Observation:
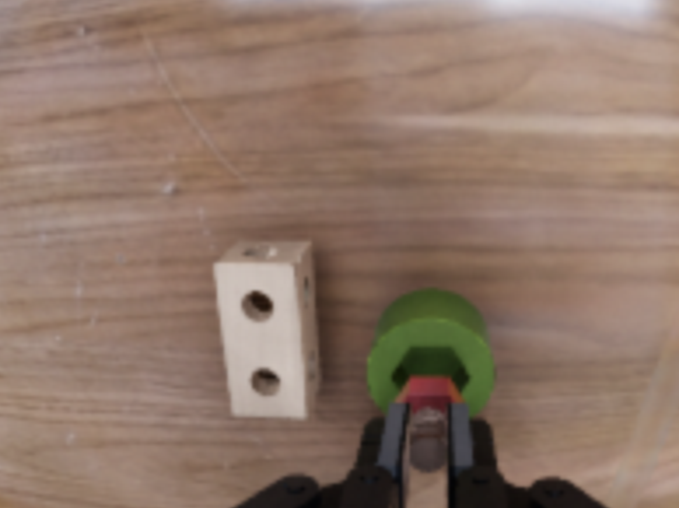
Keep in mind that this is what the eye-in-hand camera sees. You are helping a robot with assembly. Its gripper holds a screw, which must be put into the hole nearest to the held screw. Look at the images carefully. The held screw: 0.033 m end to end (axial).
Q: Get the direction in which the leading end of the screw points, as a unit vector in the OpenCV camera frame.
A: [0.01, -0.25, 0.97]
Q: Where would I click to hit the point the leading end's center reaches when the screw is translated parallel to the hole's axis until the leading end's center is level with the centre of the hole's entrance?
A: [430, 393]
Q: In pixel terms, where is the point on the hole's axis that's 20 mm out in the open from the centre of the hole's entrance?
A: [430, 406]
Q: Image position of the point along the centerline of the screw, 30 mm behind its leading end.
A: [427, 453]
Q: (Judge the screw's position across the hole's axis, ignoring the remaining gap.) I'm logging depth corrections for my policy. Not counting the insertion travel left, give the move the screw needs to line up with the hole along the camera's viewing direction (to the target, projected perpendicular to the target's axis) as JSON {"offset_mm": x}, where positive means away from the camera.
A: {"offset_mm": -6}
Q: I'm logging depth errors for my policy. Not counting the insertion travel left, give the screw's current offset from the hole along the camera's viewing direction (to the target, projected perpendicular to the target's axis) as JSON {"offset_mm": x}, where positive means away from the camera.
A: {"offset_mm": 6}
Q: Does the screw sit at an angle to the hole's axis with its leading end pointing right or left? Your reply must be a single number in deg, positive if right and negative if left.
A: 1
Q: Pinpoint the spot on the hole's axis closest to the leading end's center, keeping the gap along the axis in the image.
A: [430, 388]
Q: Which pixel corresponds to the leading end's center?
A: [429, 404]
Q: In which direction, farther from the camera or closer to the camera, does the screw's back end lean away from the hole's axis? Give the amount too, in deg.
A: 0°
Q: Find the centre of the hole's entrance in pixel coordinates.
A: [430, 378]
